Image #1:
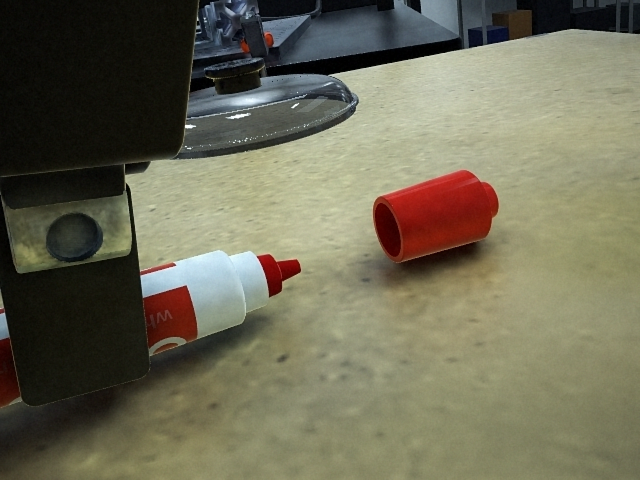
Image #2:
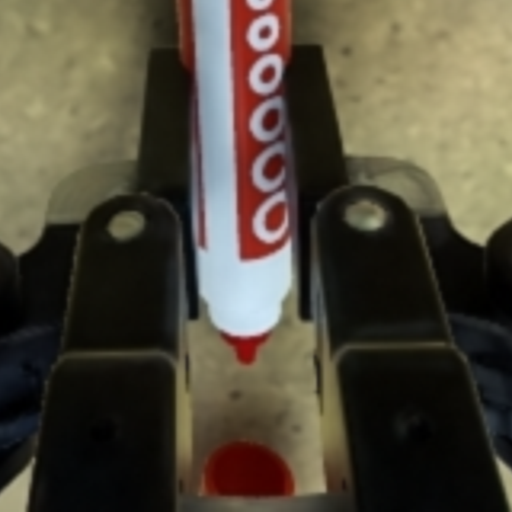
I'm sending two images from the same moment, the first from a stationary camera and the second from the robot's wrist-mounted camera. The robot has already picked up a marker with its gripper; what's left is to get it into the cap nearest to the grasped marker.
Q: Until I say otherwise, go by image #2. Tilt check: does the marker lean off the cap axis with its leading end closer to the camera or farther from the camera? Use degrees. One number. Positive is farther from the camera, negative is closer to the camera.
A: +5

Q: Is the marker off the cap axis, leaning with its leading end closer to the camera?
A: no

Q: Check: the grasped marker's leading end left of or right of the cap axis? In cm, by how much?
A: left, 0.32 cm

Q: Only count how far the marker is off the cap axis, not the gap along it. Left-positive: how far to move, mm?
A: -3.2 mm

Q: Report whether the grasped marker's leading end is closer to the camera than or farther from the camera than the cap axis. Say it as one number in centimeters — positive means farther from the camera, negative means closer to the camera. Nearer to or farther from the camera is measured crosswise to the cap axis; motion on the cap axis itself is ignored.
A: +0.02

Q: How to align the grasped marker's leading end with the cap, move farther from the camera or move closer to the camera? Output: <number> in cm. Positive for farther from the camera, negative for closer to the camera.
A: -0.02

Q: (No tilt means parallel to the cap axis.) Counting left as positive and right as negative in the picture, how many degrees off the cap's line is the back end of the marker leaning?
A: 8°

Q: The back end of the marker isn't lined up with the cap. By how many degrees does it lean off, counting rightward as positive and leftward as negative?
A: -8°
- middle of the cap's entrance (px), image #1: (387, 230)
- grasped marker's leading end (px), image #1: (297, 266)
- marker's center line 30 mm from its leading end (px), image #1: (166, 306)
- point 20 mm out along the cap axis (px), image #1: (309, 253)
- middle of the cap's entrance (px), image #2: (249, 477)
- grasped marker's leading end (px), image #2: (246, 357)
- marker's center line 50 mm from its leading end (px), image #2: (236, 101)
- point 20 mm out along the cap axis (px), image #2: (261, 382)
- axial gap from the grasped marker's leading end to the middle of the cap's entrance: 2.41 cm
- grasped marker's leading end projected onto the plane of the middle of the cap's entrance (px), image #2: (231, 473)
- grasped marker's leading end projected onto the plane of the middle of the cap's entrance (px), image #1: (393, 236)
